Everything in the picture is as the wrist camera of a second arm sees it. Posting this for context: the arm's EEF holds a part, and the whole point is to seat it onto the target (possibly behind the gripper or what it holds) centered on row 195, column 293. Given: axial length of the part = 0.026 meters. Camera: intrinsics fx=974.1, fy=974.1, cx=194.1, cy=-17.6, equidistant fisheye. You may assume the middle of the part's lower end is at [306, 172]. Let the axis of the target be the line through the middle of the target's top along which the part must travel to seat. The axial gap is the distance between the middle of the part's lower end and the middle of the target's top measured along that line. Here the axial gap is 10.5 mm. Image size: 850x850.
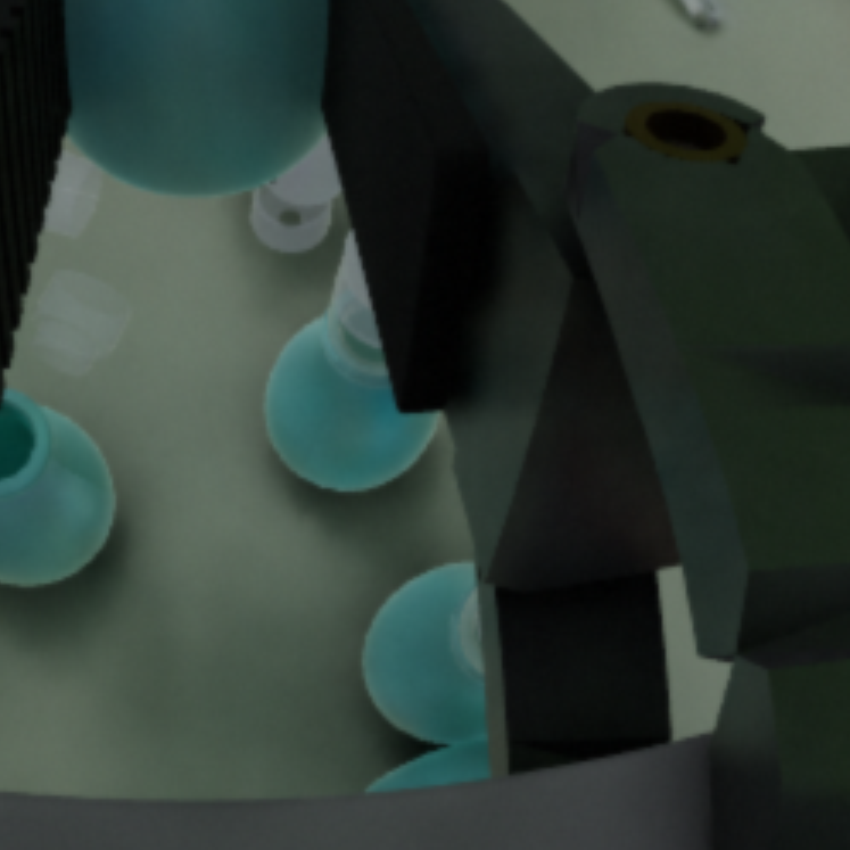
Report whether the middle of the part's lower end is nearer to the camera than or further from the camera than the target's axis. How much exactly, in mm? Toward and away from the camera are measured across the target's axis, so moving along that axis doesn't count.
0.0 mm

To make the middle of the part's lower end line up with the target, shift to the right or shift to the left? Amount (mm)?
left, 2.1 mm

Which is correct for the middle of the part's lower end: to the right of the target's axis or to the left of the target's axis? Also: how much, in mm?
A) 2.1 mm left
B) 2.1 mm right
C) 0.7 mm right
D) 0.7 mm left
B

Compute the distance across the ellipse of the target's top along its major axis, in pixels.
79 px

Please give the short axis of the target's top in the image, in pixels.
65 px

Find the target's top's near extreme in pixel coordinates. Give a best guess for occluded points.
[288, 228]

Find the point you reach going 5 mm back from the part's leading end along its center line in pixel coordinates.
[306, 159]

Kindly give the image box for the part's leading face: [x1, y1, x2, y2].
[264, 139, 347, 207]

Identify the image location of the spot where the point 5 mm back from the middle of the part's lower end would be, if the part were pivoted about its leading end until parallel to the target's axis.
[307, 160]

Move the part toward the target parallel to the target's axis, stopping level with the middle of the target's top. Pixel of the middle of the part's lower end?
[302, 196]
